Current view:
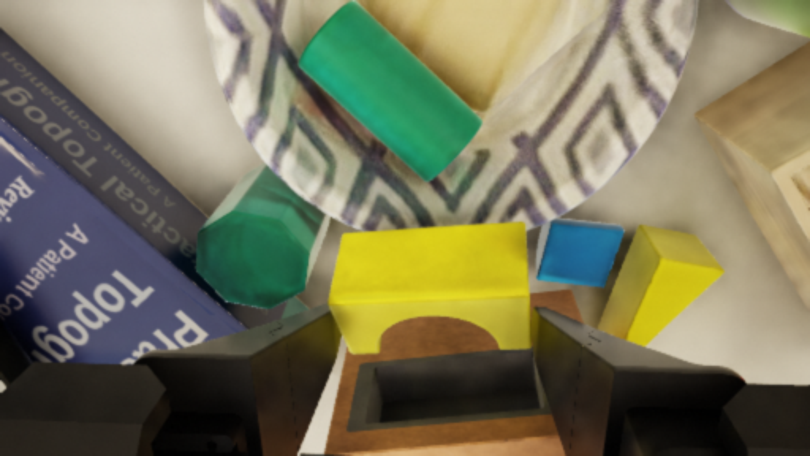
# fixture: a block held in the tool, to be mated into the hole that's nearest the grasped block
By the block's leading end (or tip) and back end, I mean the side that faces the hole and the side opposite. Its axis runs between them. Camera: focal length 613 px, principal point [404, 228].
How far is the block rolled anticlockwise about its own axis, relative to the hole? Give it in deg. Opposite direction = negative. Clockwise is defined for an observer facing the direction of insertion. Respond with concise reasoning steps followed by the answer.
Across its leading end, its midline runs from [356, 318] to [530, 312]
Matched to the hole, that would run from [355, 325] to [529, 305]
So it's rolled about 5° clockwise
Answer: -5
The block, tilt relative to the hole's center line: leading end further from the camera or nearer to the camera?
further
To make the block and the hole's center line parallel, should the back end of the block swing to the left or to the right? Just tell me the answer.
right
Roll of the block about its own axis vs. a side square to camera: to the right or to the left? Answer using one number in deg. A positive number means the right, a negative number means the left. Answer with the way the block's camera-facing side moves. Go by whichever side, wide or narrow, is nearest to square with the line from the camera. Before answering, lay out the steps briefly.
Across its leading end, its midline runs from [356, 318] to [530, 312]
Square to the camera, that would run from [355, 335] to [526, 295]
So it's rolled about 13° to the left
Answer: -13
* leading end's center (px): [440, 315]
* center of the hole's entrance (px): [452, 386]
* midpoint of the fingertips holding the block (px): [441, 314]
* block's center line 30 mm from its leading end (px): [427, 261]
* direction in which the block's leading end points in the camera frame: [0.18, 0.67, 0.72]
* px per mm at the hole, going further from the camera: 1.8
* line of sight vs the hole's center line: 50°
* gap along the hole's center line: 30.4 mm
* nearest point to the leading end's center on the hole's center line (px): [441, 316]
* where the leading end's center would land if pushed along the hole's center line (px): [452, 384]
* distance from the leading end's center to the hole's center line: 0.7 mm
